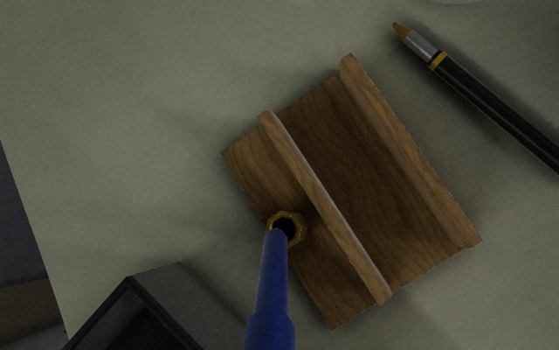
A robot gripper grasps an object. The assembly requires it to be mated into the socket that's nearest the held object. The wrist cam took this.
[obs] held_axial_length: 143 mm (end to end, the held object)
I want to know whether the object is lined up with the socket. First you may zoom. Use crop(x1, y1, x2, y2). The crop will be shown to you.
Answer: crop(240, 170, 340, 270)
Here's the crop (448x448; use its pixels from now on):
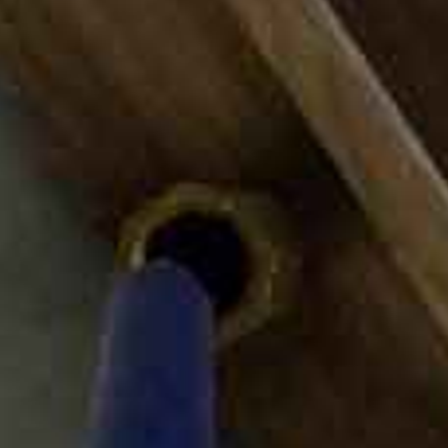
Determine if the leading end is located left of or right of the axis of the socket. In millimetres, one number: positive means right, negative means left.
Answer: -3
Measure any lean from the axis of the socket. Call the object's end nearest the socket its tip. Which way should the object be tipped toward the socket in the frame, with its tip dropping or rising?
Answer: dropping
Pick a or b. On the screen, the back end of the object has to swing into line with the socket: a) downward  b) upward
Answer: b
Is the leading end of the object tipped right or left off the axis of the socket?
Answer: Left
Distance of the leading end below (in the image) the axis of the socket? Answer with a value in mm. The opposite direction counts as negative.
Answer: 0
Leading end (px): (161, 268)
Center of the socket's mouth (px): (194, 267)
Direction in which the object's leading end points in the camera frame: [0.01, -0.18, 0.98]
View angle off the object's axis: 17°
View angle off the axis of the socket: 9°
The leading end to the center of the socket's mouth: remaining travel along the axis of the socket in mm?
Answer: Can't tell exactly from nearly end-on: probably 0 to 15 mm. A side view would settle it.
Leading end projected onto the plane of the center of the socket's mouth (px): (162, 268)
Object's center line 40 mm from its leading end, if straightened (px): (88, 286)
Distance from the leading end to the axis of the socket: 3 mm
